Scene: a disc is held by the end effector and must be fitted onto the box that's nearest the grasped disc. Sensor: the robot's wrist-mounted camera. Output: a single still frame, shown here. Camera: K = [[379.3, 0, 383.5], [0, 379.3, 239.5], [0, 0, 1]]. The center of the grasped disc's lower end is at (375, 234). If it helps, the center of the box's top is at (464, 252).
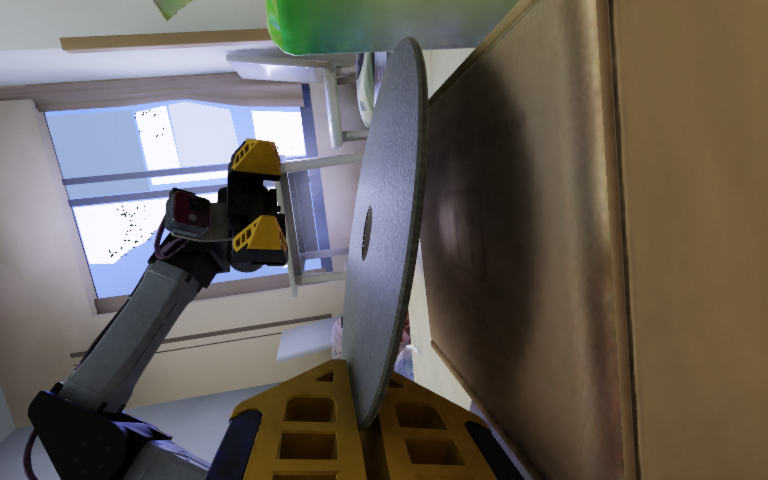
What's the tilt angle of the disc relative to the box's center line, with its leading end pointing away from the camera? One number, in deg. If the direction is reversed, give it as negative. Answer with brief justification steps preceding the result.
If it were straight, the disc would be seen about 83° from end-on
It's seen about 81° from end-on
Its tail end leans 83 - 81 = 2° nearer to the camera, so its leading end points further from the camera
Answer: 2
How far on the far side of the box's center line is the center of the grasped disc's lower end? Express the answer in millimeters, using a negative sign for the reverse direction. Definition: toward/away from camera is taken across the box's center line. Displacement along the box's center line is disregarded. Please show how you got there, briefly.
Leading end at (375, 234), box at (464, 252)
Gap along the axis ≈ 22.5 mm
Pushed straight on, it lands at (451, 224)
Its miss has a component of 9.4 px further from the camera
Scale that way ≈ 1.19 px/mm
Offset = 9.4 / 1.19 = 7.9 mm
Answer: 7.9
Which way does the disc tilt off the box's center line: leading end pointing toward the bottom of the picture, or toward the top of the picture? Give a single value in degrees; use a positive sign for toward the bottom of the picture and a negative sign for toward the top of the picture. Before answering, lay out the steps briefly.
Leading end at (375, 234)
10 mm back along its center line: (340, 229)
If it were straight, that would be at (340, 238)
The difference has a component of 8.9 px toward the top of the picture
At about 3.58 px/mm, that's 8.9 / 3.58 = 2.5 mm
Its tail end leans asin(2.5 / 10) = 14° that way, so its leading end points toward the bottom of the picture
Answer: 14
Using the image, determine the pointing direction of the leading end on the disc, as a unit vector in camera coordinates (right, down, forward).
[0.98, 0.13, 0.18]
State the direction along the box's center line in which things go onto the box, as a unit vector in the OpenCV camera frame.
[0.98, -0.13, 0.14]
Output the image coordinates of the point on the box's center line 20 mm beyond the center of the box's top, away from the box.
(392, 262)
